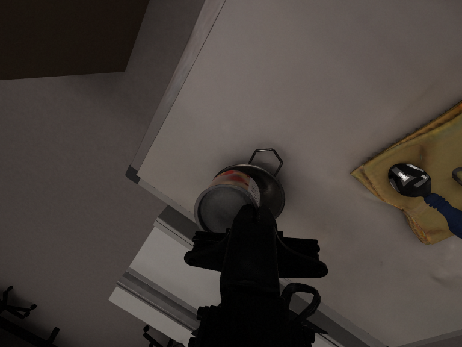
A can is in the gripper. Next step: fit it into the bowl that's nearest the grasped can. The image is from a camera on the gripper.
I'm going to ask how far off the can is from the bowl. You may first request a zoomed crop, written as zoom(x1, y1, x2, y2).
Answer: zoom(160, 90, 320, 250)
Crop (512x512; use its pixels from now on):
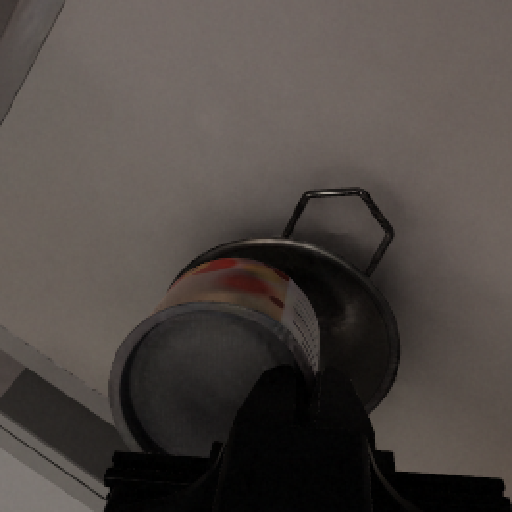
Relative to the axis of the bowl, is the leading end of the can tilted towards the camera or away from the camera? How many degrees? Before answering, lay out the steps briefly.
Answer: If it were straight, the can would be seen about 36° from end-on
It's seen about 23° from end-on
Its back end leans 36 - 23 = 13° towards the camera, so its leading end points away from the camera
Final answer: Away, 13 deg
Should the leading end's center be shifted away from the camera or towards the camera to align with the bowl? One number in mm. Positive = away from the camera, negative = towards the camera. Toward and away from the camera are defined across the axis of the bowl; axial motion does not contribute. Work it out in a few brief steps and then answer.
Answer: Leading end at [237, 335], bowl at [274, 348]
Gap along the axis ≈ 10.0 mm
Pushed straight in, it lands at [241, 321]
Its miss has a component of 15.9 px towards the camera
Scale that way ≈ 2.03 px/mm
Offset = 15.9 / 2.03 = 7.8 mm
Final answer: +7.8
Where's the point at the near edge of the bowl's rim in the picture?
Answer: [304, 252]
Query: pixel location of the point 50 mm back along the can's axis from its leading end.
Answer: [215, 394]
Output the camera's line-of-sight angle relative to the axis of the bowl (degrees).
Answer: 36 deg
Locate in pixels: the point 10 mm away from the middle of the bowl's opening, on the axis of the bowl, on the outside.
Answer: [271, 362]
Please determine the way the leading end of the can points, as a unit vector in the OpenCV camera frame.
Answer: [0.15, -0.28, 0.95]
